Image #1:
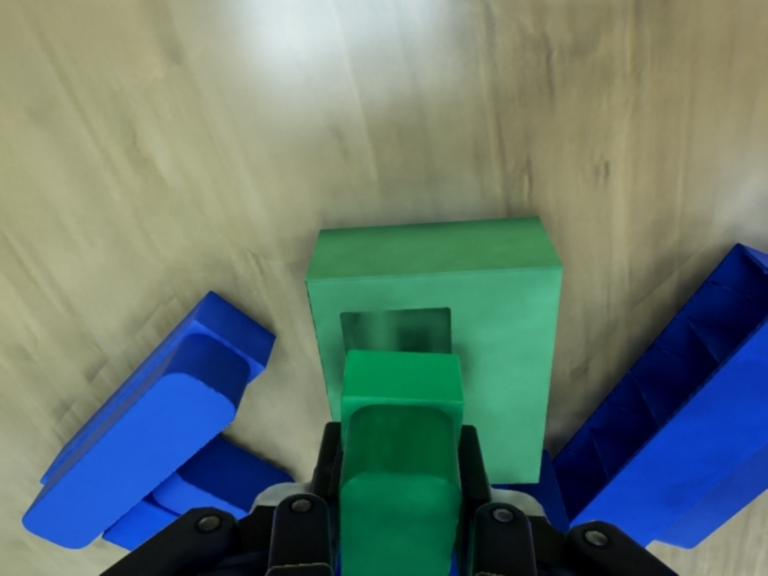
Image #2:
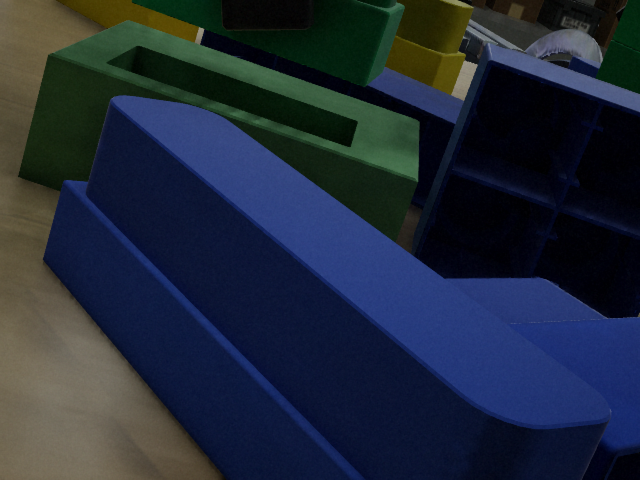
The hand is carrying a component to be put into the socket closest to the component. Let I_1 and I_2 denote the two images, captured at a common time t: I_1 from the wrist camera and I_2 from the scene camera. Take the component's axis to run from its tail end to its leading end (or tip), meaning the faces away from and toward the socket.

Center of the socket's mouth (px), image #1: [401, 389]
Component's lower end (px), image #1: [398, 430]
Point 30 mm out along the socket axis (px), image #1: [401, 463]
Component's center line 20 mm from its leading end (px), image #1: [397, 485]
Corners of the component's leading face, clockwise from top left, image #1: [347, 349], [459, 353], [440, 496], [348, 492]
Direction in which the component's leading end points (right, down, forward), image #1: [0.03, -0.54, 0.84]
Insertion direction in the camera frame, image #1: [0.04, -0.54, 0.84]
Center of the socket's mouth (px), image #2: [238, 93]
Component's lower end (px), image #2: [261, 38]
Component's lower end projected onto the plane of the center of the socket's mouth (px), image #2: [243, 96]
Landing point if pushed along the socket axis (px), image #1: [398, 393]

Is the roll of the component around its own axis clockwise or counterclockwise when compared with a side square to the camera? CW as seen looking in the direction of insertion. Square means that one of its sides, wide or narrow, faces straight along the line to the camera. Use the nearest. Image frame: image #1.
Clockwise

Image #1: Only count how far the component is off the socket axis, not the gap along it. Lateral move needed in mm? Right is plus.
1.0 mm

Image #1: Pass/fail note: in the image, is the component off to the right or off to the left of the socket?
Off to the left

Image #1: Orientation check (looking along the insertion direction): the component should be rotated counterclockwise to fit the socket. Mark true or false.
True

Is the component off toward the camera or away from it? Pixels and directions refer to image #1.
away

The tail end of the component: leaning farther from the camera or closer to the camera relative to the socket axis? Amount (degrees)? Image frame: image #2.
0.2° farther
